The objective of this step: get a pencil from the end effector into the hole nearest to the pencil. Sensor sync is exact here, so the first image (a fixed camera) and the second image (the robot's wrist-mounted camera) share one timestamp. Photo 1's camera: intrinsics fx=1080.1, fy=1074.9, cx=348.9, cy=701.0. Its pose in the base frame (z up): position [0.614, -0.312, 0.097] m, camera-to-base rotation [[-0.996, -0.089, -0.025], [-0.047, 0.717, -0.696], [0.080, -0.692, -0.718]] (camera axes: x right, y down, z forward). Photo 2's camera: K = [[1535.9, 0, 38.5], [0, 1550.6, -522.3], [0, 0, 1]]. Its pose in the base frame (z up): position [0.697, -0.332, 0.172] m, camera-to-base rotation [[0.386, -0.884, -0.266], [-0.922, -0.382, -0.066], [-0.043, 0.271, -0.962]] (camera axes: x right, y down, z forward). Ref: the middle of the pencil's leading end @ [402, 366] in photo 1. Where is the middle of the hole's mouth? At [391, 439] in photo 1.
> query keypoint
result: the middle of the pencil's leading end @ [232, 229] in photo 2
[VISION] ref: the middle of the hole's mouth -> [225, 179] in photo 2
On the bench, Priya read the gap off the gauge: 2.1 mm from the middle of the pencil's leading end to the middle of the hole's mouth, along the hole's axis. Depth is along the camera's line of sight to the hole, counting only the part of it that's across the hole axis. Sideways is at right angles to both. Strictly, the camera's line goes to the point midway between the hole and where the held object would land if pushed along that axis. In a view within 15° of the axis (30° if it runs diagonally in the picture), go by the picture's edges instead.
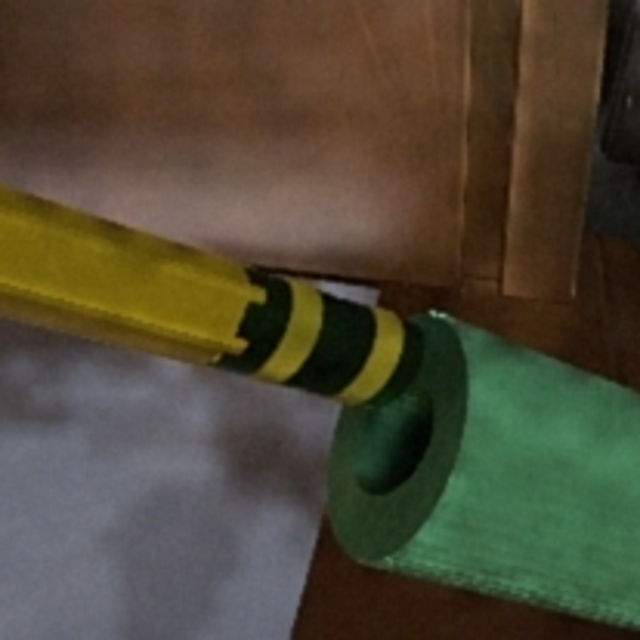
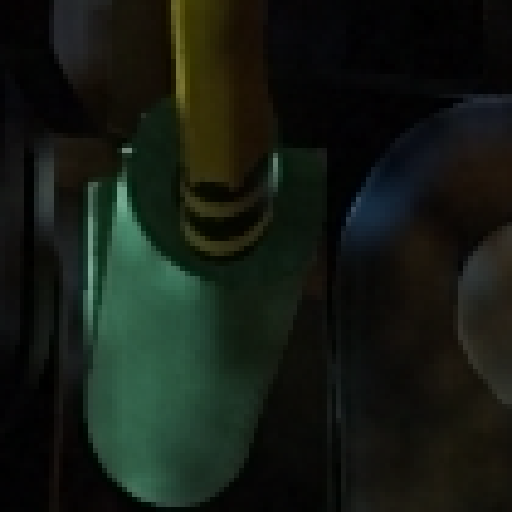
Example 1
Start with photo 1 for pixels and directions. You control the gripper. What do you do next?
Tilt the pencil's tail end 3.1 deg toward the top of the picture and 7.4 deg to the far side, pivoting on its leading end. Shift the pencil 5.1 mm toward the bottom of the picture and 2.0 mm to the far side. Then guide it straight in.
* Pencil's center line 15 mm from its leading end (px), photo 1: [215, 311]
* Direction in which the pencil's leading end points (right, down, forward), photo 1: [0.80, 0.04, 0.60]
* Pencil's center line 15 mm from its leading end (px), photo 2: [229, 141]
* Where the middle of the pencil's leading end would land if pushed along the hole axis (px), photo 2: [229, 240]
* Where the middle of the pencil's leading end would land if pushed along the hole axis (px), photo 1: [426, 375]
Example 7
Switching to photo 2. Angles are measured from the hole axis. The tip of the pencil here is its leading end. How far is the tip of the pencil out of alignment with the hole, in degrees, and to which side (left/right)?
7.7 degrees, right
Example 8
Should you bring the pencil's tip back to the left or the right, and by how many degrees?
The left, 7.7°
